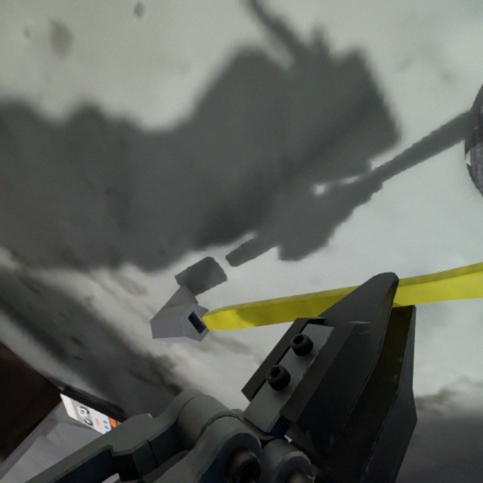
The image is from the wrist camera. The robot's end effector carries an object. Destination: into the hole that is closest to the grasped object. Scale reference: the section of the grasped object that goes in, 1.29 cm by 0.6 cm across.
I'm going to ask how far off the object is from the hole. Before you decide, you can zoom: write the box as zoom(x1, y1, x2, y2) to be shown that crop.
zoom(180, 280, 280, 380)
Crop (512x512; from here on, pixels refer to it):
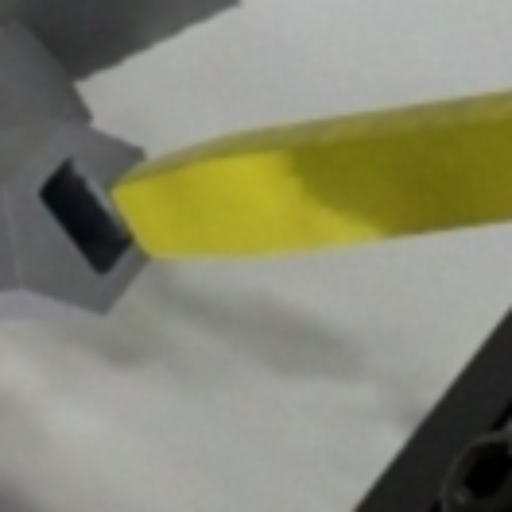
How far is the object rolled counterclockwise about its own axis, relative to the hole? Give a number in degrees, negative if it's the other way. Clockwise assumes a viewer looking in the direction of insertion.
-7
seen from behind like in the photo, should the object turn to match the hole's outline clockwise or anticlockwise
anticlockwise
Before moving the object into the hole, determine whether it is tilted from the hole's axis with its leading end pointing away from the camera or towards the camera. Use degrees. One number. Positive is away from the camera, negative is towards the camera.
1
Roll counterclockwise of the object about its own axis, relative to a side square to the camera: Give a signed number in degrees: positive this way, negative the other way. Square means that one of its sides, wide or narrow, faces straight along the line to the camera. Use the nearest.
29
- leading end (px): x=141, y=209
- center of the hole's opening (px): x=87, y=215
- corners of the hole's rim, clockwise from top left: x=72, y=151, x=137, y=237, x=101, y=280, x=34, y=192
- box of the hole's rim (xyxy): [34, 151, 137, 280]
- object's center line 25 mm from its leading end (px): x=279, y=190
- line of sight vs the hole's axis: 34 degrees
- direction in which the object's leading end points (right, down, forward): [-0.67, 0.28, 0.69]
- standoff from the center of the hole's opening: 11.1 mm
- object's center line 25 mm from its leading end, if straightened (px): x=281, y=193
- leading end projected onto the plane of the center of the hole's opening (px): x=87, y=216
